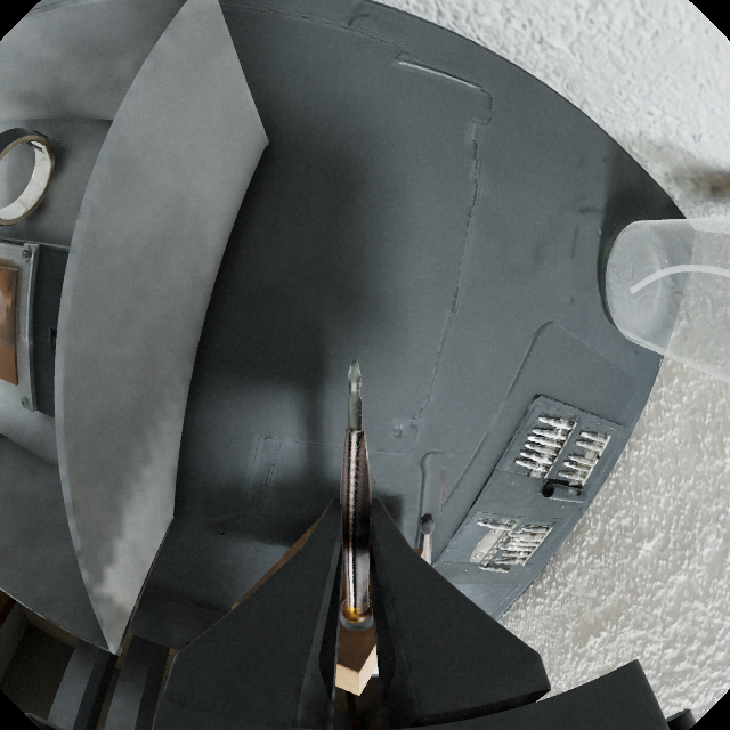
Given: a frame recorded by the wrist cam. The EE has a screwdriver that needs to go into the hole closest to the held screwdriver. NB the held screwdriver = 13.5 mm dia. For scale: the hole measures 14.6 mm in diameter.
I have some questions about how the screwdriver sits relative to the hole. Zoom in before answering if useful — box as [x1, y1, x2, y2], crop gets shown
[310, 520, 440, 650]
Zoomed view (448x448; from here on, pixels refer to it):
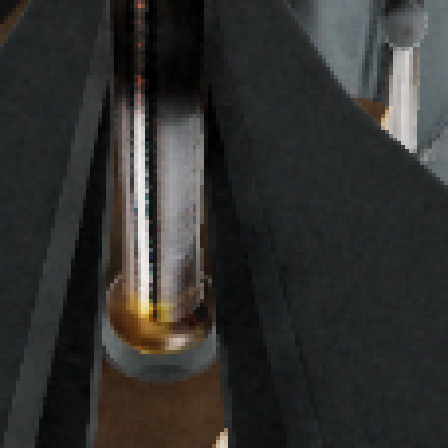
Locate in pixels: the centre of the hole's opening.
x=161, y=329
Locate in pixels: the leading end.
x=163, y=315
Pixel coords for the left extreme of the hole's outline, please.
x=100, y=328
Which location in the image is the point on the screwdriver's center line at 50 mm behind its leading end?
x=159, y=40
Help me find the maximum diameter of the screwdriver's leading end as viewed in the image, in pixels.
113 px
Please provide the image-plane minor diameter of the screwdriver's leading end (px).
86 px
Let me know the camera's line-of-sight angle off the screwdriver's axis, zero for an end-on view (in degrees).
32 deg
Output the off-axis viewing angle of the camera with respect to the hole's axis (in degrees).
31 deg
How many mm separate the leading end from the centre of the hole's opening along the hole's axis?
1 mm
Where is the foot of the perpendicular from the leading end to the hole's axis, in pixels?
x=161, y=325
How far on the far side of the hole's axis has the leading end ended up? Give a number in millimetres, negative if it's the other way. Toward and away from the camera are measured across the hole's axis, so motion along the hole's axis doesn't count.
+2
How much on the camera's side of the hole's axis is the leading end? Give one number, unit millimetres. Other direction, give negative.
-2
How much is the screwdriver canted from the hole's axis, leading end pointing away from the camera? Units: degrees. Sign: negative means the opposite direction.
-1
